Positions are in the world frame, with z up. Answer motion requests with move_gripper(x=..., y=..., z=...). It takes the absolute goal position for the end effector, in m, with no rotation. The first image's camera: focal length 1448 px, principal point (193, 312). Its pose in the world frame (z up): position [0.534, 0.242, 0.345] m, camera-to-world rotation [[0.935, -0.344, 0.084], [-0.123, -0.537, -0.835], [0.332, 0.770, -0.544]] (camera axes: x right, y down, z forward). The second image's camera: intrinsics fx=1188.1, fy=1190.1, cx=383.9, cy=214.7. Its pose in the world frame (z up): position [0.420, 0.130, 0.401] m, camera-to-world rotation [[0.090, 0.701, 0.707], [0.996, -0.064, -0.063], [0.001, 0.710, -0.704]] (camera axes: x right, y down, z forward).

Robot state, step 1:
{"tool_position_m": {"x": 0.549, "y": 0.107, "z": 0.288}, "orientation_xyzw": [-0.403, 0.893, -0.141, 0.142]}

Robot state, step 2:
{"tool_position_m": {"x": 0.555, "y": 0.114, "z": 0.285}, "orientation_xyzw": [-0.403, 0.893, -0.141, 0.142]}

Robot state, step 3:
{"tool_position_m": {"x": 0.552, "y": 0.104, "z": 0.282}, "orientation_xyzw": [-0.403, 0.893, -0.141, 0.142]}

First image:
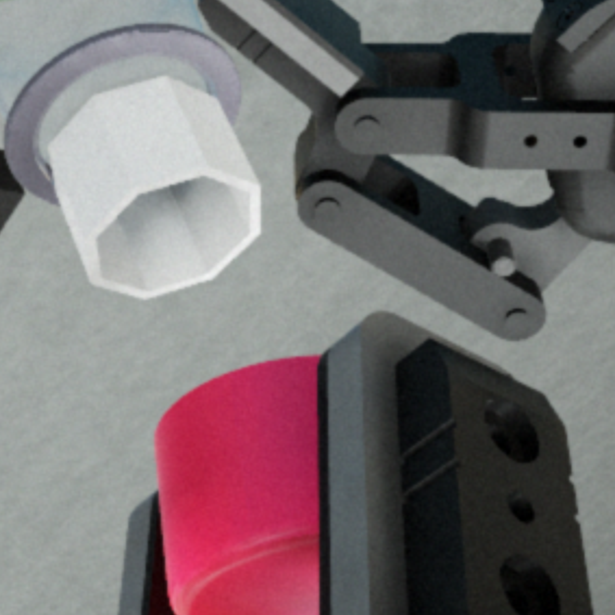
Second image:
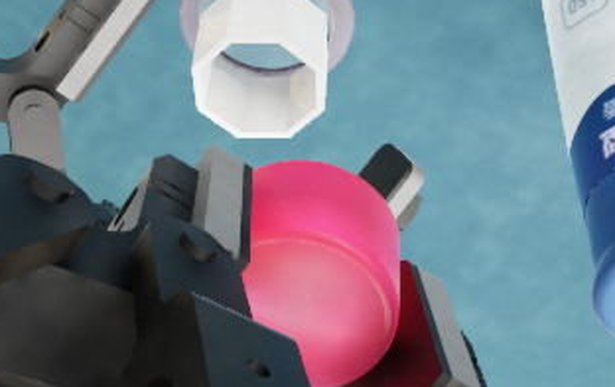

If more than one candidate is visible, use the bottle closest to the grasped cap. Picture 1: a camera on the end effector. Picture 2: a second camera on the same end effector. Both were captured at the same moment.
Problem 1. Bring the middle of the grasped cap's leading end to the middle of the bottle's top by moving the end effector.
move_gripper(x=0.550, y=0.095, z=0.246)

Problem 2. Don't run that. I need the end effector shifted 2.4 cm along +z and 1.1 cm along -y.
move_gripper(x=0.552, y=0.093, z=0.306)

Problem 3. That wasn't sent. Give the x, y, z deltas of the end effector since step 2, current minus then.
{"x": -0.003, "y": -0.010, "z": -0.003}
